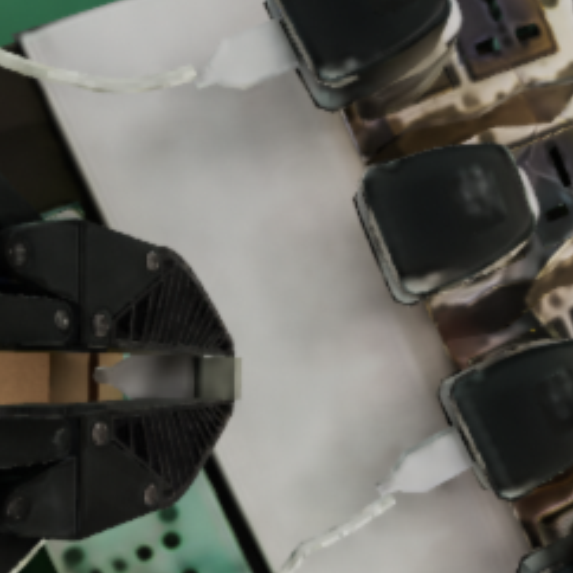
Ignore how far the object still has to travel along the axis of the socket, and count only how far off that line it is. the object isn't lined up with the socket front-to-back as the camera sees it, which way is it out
forward, toward the camera
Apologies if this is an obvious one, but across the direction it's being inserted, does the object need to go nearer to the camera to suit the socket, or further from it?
further
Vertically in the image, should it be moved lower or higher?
Lower
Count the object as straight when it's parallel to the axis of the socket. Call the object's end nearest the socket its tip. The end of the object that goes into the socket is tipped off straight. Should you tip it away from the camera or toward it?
toward
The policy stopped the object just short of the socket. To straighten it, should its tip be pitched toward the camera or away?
Its tip should be pitched toward the camera.
